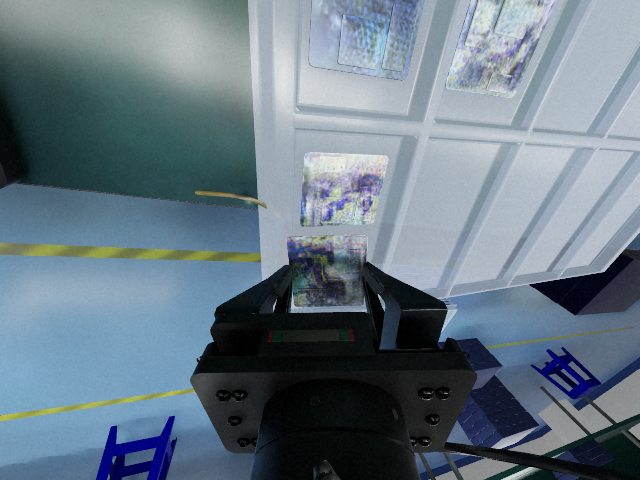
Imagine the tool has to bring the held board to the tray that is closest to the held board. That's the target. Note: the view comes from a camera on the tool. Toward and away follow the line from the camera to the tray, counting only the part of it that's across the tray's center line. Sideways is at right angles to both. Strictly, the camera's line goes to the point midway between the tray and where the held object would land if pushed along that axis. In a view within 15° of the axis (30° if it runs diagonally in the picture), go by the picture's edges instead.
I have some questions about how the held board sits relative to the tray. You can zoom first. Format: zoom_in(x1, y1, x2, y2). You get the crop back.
zoom_in(180, 80, 530, 430)
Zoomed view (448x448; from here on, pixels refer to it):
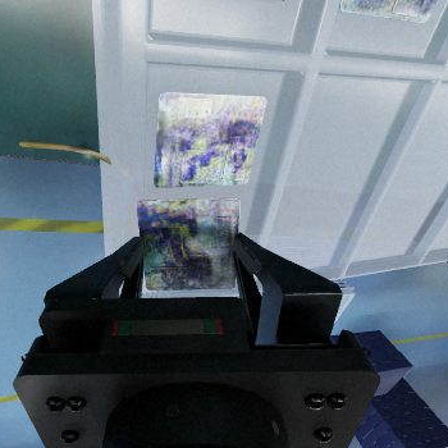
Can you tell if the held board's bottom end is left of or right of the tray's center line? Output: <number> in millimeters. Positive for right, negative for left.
-22
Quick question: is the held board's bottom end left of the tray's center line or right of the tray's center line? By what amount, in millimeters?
left, 22 mm
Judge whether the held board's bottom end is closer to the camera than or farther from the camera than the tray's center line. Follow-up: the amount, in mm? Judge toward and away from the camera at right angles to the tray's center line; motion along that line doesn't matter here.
farther, 3 mm
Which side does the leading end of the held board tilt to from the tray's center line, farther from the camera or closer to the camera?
farther
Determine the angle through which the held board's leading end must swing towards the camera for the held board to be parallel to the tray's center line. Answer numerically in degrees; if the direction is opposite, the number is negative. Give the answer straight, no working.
11
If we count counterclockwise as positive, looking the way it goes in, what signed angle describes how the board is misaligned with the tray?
7°
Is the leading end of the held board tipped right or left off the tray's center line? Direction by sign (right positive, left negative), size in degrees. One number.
13
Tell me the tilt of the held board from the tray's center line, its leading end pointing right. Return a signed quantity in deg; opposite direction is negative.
13
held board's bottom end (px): (189, 247)
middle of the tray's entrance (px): (209, 210)
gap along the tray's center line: 18 mm
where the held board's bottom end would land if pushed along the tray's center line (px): (181, 230)
